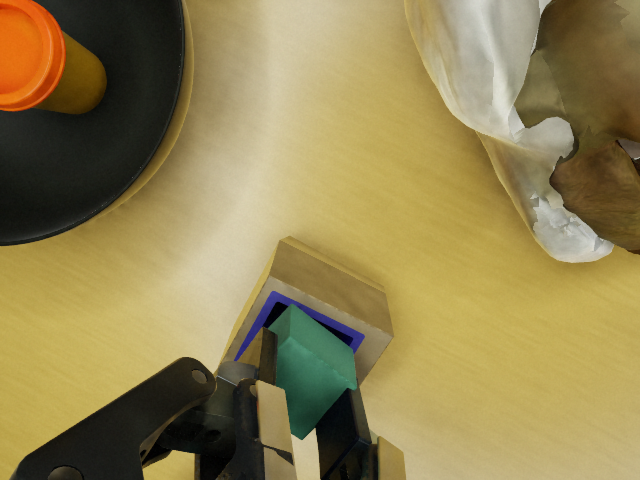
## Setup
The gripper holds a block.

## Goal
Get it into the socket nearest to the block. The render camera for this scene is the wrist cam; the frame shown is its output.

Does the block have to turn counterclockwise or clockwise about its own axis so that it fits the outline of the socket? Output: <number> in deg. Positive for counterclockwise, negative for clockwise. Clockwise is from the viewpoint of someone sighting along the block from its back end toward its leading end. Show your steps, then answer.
Across its leading end, its midline runs from (265, 328) to (329, 374)
Matched to the socket, that would run from (260, 336) to (334, 367)
So it's rolled about 14° clockwise
Final answer: 14

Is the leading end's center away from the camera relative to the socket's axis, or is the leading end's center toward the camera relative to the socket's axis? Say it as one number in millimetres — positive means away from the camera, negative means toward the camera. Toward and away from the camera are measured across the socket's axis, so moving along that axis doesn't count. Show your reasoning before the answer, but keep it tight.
Leading end at (298, 352), socket at (297, 351)
Gap along the axis ≈ 3.0 mm
Pushed straight in, it lands at (298, 348)
Its miss has a component of 3.4 px toward the camera
Scale that way ≈ 1.98 px/mm
Offset = 3.4 / 1.98 = 1.7 mm
Final answer: -1.7

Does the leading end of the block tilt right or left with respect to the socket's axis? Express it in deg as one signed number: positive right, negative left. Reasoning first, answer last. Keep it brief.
Leading end at (298, 352)
20 mm back along its center line: (298, 382)
If it were straight, that would be at (294, 382)
The difference has a component of 4.1 px right
At about 2.6 px/mm, that's 4.1 / 2.6 = 1.6 mm
Its back end leans asin(1.6 / 20) = 5° that way, so its leading end points left
Final answer: -5

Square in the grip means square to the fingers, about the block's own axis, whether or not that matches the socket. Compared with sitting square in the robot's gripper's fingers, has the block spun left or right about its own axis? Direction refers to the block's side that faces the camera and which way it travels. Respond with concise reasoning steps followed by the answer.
Across its leading end, its midline runs from (265, 328) to (329, 374)
Square in the fingers, that would run from (262, 332) to (332, 371)
So it's rolled about 8° right
Final answer: right
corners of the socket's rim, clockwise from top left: (276, 300), (356, 338), (316, 398), (240, 364)
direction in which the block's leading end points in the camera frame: [-0.05, -0.35, 0.93]
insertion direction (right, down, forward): [0.03, -0.36, 0.93]
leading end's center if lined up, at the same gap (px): (297, 355)
